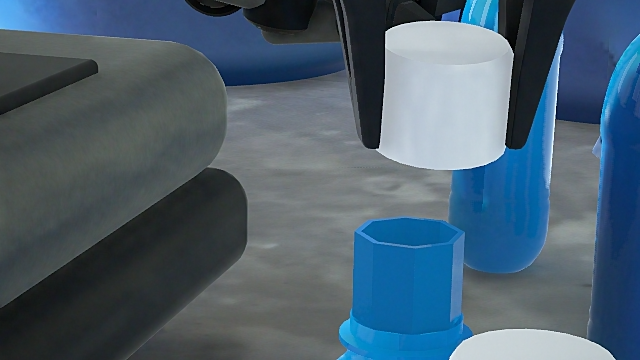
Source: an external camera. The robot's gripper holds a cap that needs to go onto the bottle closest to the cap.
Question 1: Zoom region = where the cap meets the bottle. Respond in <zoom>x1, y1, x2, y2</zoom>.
<zoom>250, 0, 600, 350</zoom>
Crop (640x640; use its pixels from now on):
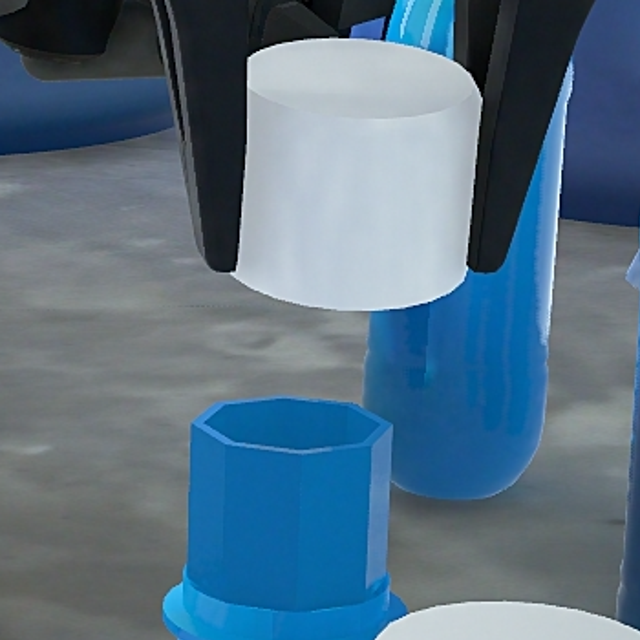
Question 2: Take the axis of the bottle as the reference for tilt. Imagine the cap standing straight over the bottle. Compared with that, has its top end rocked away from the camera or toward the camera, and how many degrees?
Toward the camera, 9.9 degrees.
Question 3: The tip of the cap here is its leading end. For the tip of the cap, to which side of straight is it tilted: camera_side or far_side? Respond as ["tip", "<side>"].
["tip", "far_side"]
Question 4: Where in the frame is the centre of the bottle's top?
(292, 423)
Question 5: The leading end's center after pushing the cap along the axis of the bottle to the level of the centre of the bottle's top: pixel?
(336, 424)
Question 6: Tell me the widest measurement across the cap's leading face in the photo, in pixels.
248 px
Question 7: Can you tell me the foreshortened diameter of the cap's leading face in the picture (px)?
99 px
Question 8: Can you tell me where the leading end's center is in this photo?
(343, 259)
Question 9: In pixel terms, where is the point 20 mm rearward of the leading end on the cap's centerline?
(354, 108)
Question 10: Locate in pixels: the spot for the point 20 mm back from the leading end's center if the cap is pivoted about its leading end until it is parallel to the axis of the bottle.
(350, 100)
